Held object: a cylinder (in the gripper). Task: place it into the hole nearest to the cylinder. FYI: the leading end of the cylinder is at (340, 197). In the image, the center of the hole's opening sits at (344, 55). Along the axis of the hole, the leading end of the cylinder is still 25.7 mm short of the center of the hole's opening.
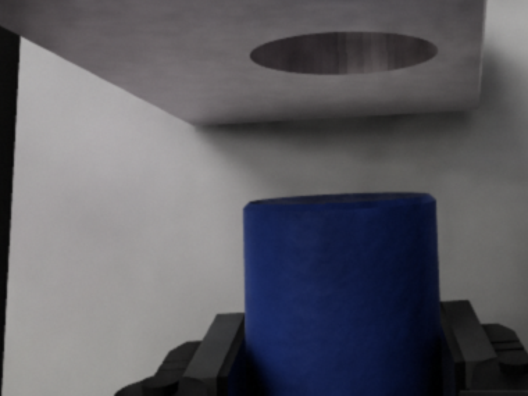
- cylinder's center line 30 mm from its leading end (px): (345, 377)
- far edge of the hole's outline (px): (345, 74)
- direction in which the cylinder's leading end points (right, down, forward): [-0.04, -1.00, 0.09]
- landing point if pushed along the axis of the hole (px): (336, 51)
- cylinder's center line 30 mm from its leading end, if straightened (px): (345, 381)
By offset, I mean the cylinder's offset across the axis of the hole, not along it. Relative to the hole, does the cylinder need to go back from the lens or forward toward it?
Back from the lens, 2.7 mm.
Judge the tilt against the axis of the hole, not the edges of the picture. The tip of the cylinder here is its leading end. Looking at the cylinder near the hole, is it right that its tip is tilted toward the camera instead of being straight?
Yes
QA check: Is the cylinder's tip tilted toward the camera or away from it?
The tip is tilted 7° toward the camera.
